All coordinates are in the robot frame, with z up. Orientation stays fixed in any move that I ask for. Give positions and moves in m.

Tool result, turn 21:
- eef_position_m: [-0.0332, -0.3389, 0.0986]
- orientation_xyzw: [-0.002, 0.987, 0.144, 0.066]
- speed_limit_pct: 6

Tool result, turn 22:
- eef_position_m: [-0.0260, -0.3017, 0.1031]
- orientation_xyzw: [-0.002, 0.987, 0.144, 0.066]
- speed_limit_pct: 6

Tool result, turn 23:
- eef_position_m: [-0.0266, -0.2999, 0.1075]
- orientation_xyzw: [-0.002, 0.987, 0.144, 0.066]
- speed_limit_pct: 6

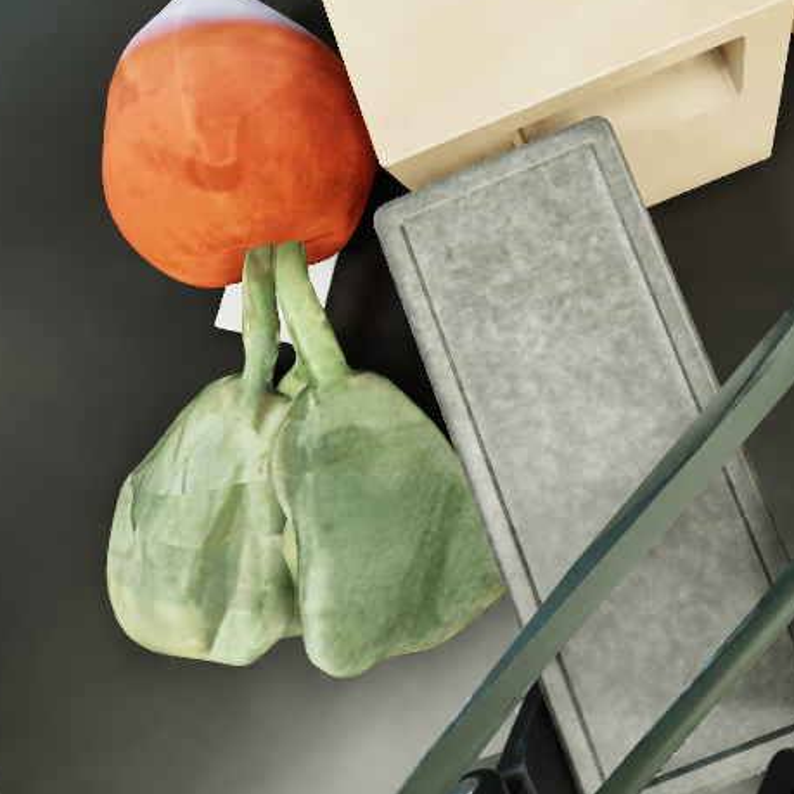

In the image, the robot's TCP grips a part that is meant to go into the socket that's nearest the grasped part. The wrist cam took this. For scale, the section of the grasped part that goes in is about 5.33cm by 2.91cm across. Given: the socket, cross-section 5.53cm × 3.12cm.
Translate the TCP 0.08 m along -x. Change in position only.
[-0.0800, 0.0000, 0.0000]
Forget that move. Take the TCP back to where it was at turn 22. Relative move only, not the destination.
[0.0006, -0.0018, -0.0044]
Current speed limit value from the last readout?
6%
